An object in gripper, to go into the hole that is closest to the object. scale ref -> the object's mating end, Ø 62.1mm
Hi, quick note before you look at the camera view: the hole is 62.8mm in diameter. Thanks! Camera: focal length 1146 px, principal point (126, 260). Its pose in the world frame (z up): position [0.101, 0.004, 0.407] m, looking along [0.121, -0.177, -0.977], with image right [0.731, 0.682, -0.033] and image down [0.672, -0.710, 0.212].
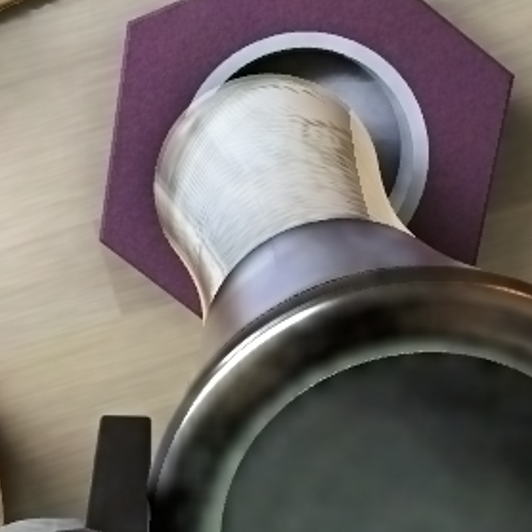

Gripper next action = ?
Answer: Swing the object's tail end 4.2° toward the top of the picture, pivoting on its leading end. Shift the object 11.1 mm right and 5.9 mm toward the top of the picture. Then slide it straight in.

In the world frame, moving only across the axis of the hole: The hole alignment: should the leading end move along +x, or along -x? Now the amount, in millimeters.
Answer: 4.1 mm +x

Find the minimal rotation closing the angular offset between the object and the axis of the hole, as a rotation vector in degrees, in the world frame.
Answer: [-3, -3, 0]

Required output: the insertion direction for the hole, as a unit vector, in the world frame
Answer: [0.00, 0.00, -1.00]

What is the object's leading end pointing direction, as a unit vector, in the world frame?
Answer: [-0.06, 0.05, -1.00]
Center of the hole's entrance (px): (302, 159)
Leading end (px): (266, 186)
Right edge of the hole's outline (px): (414, 160)
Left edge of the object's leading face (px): (153, 185)
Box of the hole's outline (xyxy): [192, 47, 413, 267]
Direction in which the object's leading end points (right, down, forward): [0.02, -0.28, 0.96]

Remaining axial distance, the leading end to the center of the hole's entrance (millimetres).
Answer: Hard to tell when looking along the axis: probably 0 to 23 mm. A side view would help.
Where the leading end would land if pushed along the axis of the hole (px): (262, 180)
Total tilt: 4.2°
